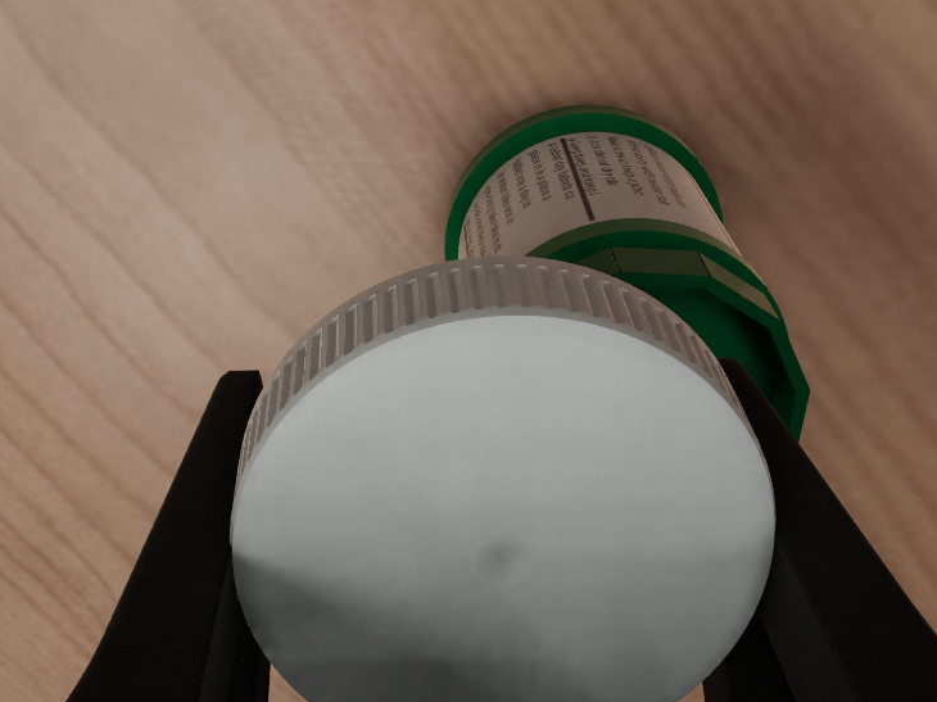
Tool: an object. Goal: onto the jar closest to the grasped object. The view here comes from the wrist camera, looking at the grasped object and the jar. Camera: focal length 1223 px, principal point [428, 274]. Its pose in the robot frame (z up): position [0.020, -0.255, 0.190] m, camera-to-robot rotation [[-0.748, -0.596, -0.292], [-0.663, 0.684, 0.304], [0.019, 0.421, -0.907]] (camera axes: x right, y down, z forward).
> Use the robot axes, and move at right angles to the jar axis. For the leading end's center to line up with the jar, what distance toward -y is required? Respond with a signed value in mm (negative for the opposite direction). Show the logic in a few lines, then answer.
Move to the right ≈ 14.5 mm, along [-0.57, -0.82, 0.00]
Move away from the viewer ≈ 15.1 mm, along [-0.82, 0.57, 0.00]
y: 14.5 × -0.82 + 15.1 × 0.57 = -3.3 mm
Final answer: 3.3
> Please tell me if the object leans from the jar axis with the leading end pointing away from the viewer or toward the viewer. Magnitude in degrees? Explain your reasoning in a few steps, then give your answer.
If it were straight, the object would be seen about 35° from end-on
It's seen about 34° from end-on
Its back end leans 35 - 34 = 1° toward the viewer, so its leading end points away from the viewer
Final answer: away, 1 deg
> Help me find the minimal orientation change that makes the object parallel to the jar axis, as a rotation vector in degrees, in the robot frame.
[-1, 0, 0]
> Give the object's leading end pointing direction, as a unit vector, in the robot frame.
[0.00, 0.02, -1.00]
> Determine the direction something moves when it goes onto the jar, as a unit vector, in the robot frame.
[0.00, 0.00, -1.00]
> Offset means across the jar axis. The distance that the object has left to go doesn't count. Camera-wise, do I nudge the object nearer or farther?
farther
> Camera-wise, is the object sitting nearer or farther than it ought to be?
nearer
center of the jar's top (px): [641, 421]
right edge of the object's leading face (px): [745, 431]
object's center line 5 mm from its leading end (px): [500, 526]
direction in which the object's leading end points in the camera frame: [-0.04, -0.41, 0.91]
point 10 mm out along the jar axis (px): [659, 475]
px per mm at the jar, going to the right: 9.6
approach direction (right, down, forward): [-0.02, -0.42, 0.91]
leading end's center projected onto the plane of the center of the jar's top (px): [475, 328]
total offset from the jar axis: 20.9 mm
